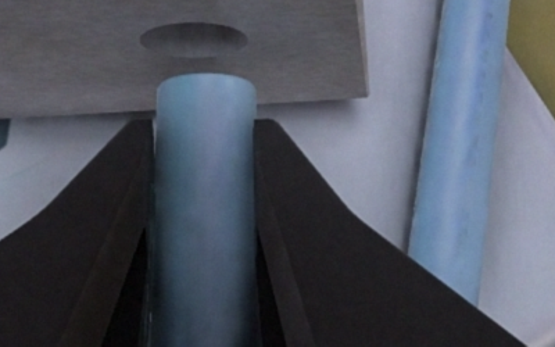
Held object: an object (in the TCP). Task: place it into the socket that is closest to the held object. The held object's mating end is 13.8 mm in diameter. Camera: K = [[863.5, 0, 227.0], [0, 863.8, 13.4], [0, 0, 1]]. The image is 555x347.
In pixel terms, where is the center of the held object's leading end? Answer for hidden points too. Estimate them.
(206, 87)
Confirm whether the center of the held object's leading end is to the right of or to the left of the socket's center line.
Right
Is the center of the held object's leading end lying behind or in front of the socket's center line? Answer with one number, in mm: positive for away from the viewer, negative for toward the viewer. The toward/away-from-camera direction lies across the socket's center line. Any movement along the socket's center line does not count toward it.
4
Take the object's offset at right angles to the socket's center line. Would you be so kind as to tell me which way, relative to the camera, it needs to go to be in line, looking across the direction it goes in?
Toward the camera
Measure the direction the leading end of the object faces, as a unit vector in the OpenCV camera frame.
[0.00, -0.93, 0.36]
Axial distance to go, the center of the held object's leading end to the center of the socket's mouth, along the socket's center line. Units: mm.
5 mm
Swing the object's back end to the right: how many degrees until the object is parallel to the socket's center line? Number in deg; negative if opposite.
1
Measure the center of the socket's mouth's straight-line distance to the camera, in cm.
11.9 cm
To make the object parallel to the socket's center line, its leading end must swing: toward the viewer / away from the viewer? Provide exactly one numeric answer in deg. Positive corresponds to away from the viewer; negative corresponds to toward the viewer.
0
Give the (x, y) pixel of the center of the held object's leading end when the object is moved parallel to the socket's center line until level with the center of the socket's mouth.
(206, 50)
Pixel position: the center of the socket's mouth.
(194, 41)
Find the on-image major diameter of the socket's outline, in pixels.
108 px
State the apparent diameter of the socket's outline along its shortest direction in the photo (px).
35 px
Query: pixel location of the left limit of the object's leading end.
(157, 86)
